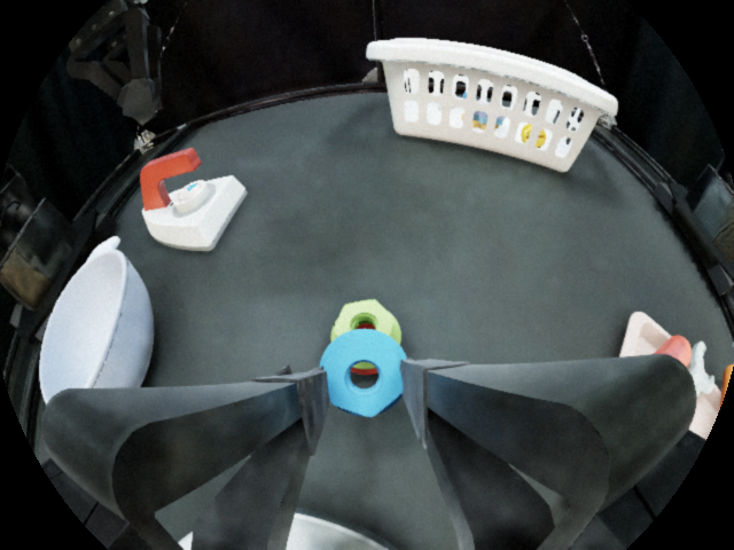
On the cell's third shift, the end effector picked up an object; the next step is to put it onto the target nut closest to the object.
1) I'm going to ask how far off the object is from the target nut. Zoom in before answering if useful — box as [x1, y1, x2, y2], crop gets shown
[230, 220, 540, 530]
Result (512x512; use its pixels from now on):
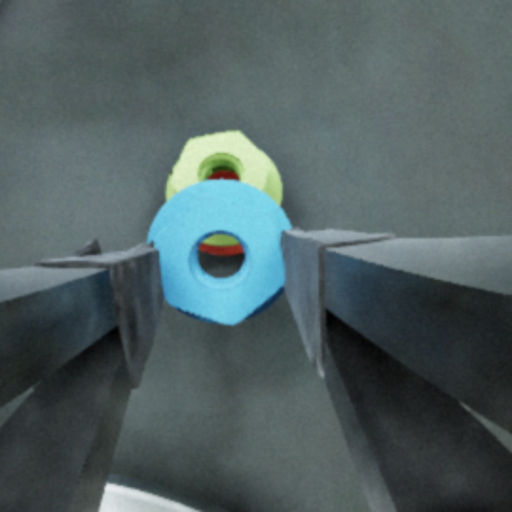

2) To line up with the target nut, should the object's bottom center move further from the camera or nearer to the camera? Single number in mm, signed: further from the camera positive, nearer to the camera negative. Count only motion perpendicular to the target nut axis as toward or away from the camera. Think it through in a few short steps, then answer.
Bottom at [221, 252], target nut at [221, 173]
Gap along the axis ≈ 7.5 mm
Pushed straight on, it lands at [223, 259]
Its miss has a component of 85.5 px nearer to the camera
Scale that way ≈ 3.62 px/mm
Offset = 85.5 / 3.62 = 23.6 mm
=> 23.6

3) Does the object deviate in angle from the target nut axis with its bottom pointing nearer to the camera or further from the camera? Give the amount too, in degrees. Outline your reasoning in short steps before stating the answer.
Bottom at [221, 252]
10 mm back along its center line: [220, 259]
If it were straight, that would be at [217, 240]
The difference has a component of 17.6 px nearer to the camera
At about 4.55 px/mm, that's 17.6 / 4.55 = 3.9 mm
Its back end leans asin(3.9 / 10) = 23° that way, so its bottom points further from the camera
=> 23° further
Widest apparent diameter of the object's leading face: 148 px
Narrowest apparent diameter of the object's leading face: 142 px
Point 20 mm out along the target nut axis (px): [214, 136]
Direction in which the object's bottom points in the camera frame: [0.01, 0.23, 0.97]
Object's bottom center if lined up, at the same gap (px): [218, 160]
